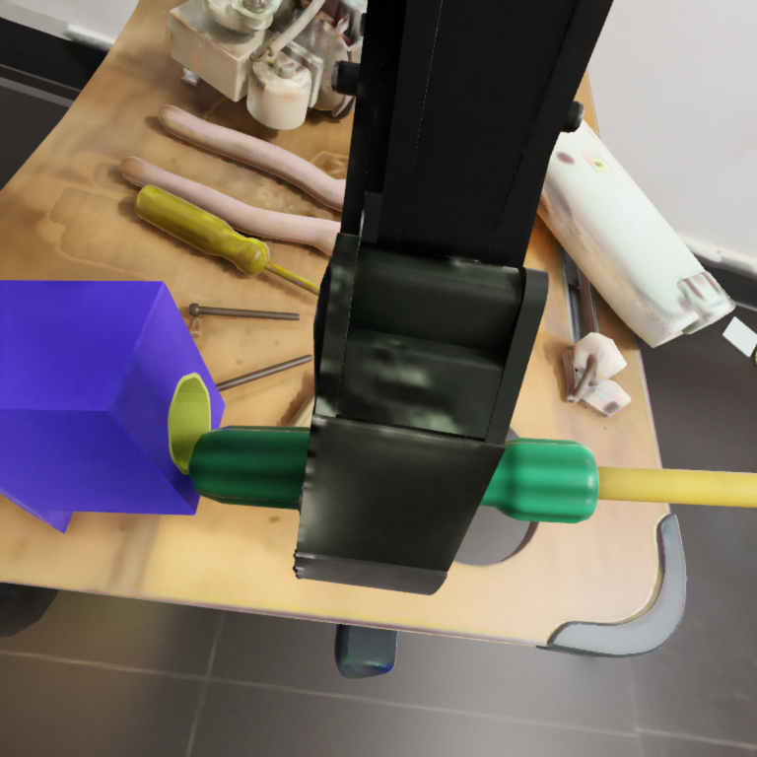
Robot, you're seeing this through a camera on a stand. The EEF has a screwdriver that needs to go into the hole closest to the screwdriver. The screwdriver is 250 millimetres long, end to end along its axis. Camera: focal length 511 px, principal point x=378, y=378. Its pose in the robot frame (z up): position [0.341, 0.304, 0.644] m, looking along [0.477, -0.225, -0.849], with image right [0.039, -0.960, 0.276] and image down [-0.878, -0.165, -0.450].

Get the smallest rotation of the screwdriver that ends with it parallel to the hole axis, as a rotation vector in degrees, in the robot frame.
[-1, 0, 1]
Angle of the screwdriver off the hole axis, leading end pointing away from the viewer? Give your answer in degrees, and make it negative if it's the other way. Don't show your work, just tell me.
0
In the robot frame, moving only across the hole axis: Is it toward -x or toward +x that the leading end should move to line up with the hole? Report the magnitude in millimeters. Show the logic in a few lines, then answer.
Move toward the bottom of the picture ≈ -11.6 mm, along [-0.93, -0.11, -0.34]
Move away from the viewer ≈ -1.1 mm, along [0.36, -0.30, -0.89]
x: -11.6 × -0.93 + -1.1 × 0.36 = 10.4 mm
=> 10.4 mm +x
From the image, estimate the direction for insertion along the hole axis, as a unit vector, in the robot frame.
[0.01, 0.95, -0.32]
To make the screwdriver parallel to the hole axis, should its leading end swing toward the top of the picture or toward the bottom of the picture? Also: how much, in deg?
1° down
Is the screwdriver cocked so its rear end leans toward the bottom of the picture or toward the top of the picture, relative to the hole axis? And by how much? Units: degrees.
1° down
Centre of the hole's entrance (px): x=191, y=423
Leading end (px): x=195, y=462
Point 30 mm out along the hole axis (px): x=290, y=425
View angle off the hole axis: 67°
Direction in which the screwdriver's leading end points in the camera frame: [-1.00, -0.04, 0.06]
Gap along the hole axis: 1.6 mm
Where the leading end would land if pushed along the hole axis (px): x=190, y=462
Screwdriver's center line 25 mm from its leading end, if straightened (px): x=278, y=464
